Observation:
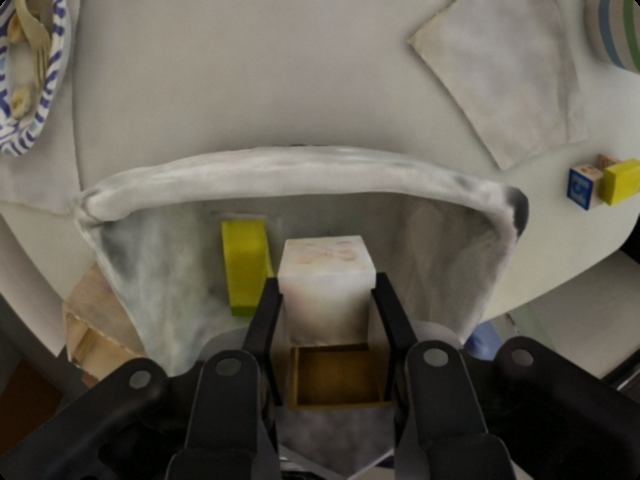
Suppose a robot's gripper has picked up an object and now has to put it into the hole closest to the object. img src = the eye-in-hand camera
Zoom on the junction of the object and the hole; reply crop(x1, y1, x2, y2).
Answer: crop(210, 190, 460, 440)
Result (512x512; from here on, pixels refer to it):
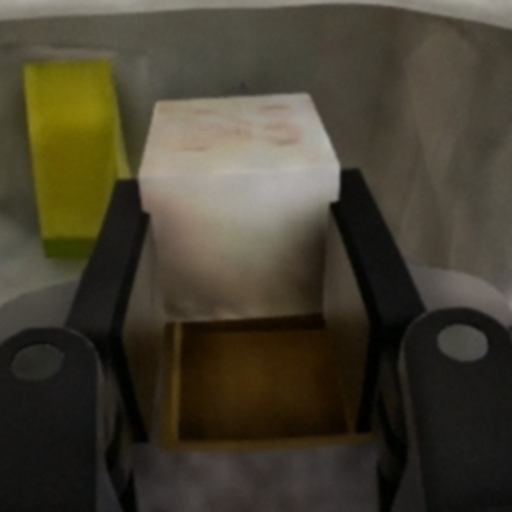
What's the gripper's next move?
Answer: Tilt the object's back end 4 deg right and 11 deg towards the camera, pivoting on its leading end. Move the object 6 mm right and 12 mm towards the camera. Then guide it straight in.
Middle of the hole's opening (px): (266, 356)
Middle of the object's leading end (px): (242, 267)
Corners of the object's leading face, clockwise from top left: (170, 227), (307, 219), (331, 313), (159, 324)
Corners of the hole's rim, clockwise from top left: (177, 287), (341, 283), (371, 431), (170, 440)
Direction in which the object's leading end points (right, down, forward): [0.05, 0.93, 0.37]
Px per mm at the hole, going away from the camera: 4.5
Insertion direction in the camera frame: [0.00, 0.84, 0.54]
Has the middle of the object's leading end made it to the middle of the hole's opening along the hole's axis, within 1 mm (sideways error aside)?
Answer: No
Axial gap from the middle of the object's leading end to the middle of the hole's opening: 12 mm
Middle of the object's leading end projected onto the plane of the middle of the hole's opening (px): (240, 305)
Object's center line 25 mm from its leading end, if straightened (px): (245, 163)
